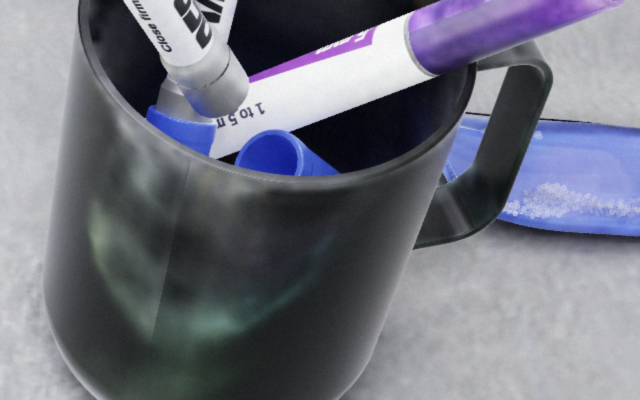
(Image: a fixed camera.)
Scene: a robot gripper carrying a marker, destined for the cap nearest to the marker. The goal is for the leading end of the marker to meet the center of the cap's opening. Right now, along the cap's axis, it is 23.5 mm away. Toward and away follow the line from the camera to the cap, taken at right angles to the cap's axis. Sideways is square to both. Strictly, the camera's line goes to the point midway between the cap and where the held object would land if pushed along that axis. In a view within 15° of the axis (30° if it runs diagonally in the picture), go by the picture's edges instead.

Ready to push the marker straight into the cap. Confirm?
Not yet. Tilt the marker's tail end 12° down in the image, pivoting on its leading end. Shift the marker 5.0 mm down in the image and 1.0 mm farther from the camera. Then guide it straight in.
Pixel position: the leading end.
(232, 110)
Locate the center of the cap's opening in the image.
(268, 165)
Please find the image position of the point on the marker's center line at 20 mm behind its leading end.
(198, 59)
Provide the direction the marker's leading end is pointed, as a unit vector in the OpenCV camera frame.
[0.31, 0.48, 0.82]
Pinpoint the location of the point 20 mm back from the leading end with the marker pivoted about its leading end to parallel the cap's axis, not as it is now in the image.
(184, 75)
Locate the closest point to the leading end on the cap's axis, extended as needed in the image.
(215, 128)
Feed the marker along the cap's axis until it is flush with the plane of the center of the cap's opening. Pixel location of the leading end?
(284, 149)
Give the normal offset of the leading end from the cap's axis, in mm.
5.1
